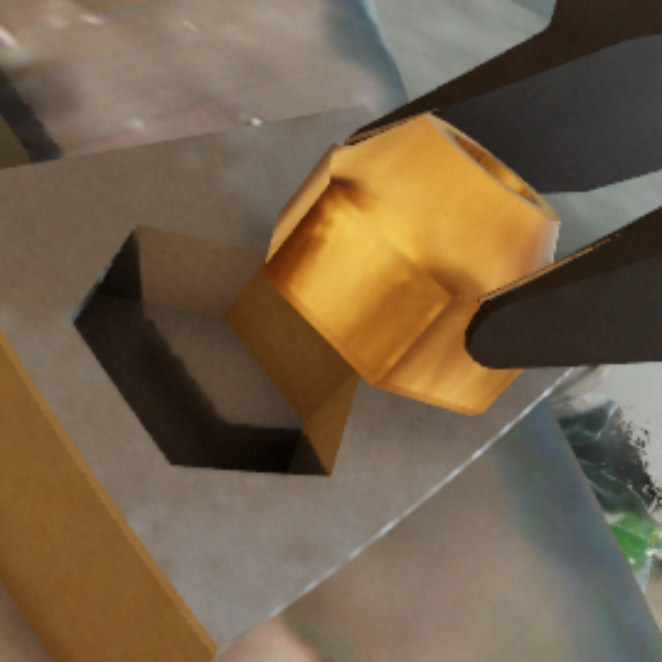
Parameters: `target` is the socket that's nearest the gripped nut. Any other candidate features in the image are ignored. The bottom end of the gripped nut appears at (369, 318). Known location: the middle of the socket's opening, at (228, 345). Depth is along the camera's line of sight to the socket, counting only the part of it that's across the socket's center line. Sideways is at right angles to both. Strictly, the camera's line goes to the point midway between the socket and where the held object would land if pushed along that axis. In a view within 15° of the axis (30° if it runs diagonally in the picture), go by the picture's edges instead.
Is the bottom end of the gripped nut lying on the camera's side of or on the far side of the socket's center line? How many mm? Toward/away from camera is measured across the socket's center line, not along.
far side, 10.9 mm
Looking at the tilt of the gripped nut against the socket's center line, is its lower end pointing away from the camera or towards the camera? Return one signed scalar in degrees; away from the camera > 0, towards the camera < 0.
-18
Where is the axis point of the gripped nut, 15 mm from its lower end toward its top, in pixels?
(470, 195)
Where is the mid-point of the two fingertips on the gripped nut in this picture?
(400, 236)
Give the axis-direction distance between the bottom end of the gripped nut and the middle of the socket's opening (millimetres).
4.2 mm
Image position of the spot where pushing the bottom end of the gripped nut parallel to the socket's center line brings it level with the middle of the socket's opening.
(345, 344)
